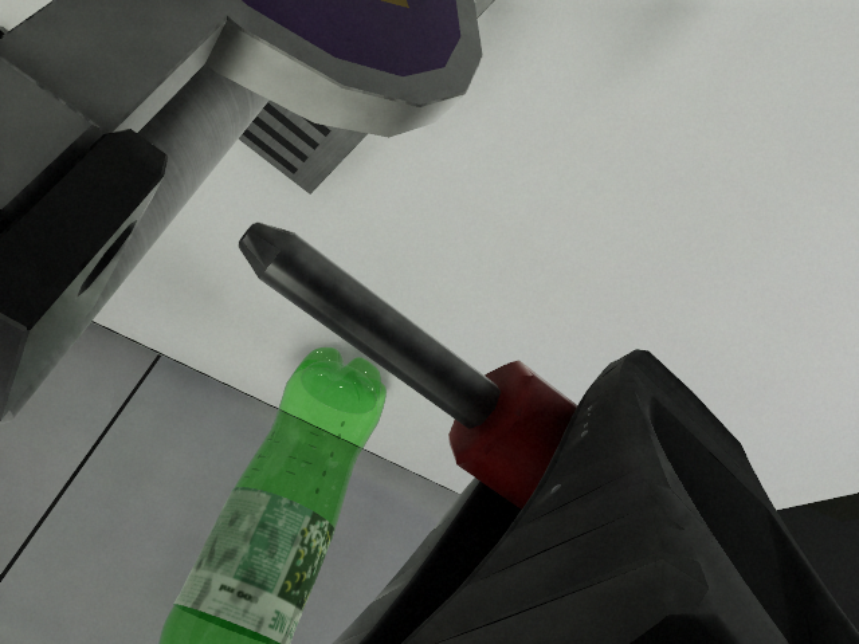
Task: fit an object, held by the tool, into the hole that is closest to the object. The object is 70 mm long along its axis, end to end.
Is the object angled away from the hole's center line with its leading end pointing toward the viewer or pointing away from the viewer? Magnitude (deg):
away, 7°
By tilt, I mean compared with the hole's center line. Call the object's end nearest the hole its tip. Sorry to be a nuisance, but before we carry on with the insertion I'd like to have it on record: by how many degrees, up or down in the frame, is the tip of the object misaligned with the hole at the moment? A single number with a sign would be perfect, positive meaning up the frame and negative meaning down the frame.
+2°
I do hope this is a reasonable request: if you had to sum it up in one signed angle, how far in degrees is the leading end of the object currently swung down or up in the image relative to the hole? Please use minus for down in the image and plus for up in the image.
+2°
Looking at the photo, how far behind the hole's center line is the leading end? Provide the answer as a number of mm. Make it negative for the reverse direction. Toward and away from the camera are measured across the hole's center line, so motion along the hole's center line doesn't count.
0
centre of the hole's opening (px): (104, 255)
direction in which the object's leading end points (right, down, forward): [-0.77, -0.58, -0.26]
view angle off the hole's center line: 85°
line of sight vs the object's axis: 86°
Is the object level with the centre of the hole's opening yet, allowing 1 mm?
no
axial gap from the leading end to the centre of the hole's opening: 9 mm
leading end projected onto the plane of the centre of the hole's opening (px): (165, 175)
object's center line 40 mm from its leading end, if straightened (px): (506, 417)
